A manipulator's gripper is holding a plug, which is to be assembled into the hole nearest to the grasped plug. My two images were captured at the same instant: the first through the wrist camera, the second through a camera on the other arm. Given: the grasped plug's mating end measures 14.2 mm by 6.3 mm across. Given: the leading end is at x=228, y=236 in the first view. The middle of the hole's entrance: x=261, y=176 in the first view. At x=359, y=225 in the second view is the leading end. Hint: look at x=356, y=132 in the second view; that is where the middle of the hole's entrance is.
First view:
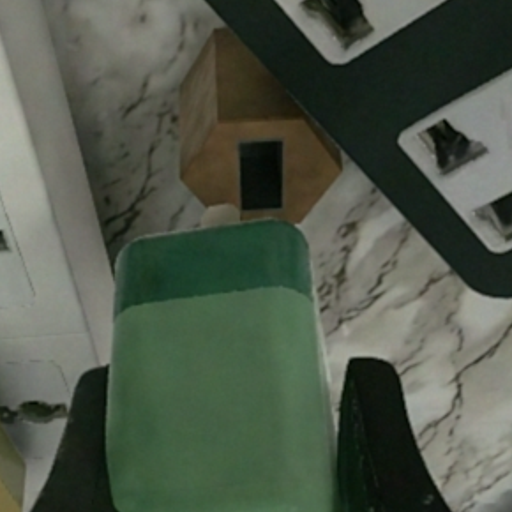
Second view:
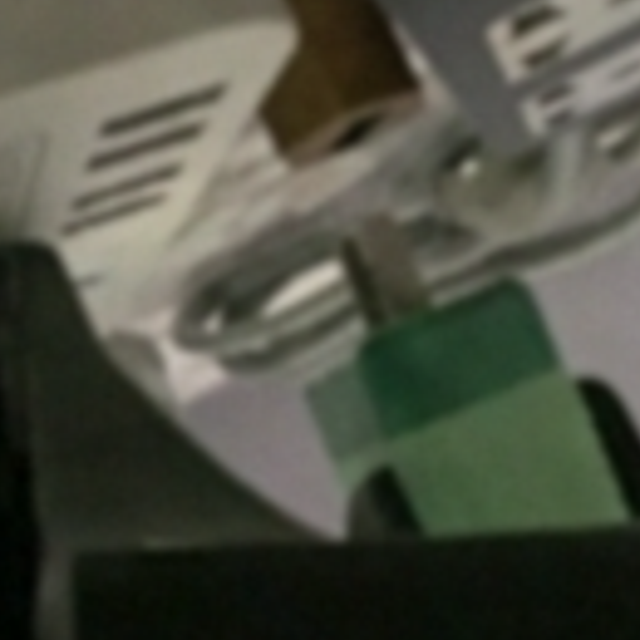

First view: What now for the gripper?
Turn the plug 8 degrees clockwise, as seen from its rear end. Move the plug 0.6 cm to the right. Then guide it straight in.
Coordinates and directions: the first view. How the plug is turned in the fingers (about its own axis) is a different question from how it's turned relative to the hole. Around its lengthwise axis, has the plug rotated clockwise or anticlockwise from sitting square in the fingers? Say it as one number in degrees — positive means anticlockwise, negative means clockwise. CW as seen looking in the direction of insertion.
10
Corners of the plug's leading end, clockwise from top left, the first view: x=202, y=206, x=237, y=201, x=251, y=264, x=219, y=268
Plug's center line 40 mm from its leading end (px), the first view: x=234, y=450
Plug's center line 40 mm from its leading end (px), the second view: x=468, y=484
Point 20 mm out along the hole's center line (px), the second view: x=412, y=256
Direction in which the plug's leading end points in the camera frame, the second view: [-0.35, -0.90, 0.26]
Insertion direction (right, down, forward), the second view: [-0.36, -0.90, 0.26]
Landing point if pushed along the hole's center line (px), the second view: x=322, y=144
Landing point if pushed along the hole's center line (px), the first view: x=225, y=179
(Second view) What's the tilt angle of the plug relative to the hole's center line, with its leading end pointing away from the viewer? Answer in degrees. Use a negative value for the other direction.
0
